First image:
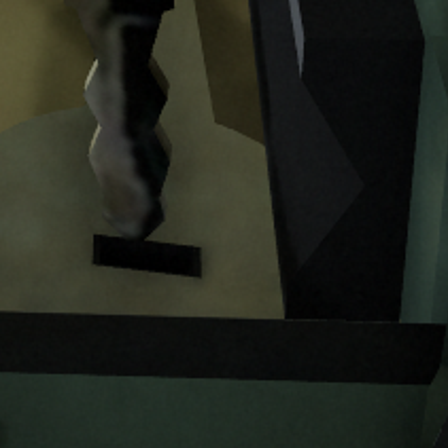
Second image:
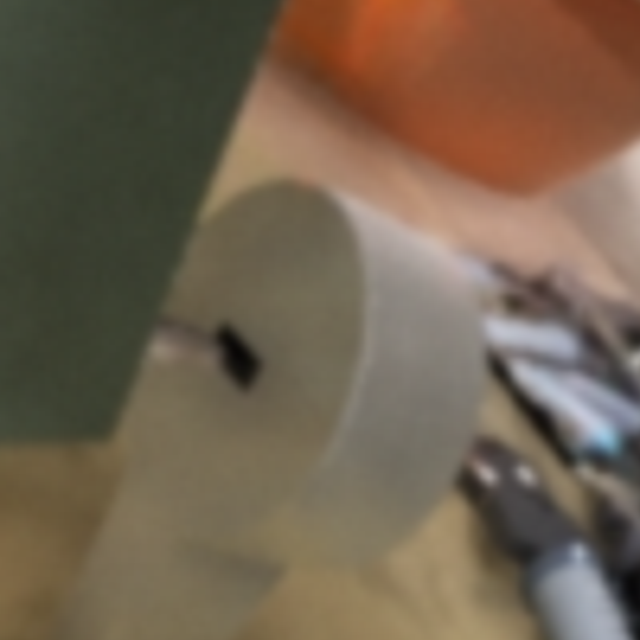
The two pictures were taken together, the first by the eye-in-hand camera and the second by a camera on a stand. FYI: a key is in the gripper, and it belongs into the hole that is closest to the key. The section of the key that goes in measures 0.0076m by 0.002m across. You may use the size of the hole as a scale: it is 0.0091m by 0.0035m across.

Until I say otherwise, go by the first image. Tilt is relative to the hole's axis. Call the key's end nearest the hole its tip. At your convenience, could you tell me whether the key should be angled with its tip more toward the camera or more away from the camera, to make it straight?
Toward
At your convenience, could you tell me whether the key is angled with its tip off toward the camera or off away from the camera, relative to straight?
Away
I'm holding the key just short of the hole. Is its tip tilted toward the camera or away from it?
Away from the camera.
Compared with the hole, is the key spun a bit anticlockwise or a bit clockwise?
clockwise
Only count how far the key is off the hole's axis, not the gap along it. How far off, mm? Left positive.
1.5 mm
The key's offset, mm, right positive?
-1.5 mm
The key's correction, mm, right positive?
1.5 mm
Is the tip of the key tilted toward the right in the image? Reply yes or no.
yes
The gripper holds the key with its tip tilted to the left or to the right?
The tip is tilted to the right.
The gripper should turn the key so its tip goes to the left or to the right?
So the tip goes to the left.
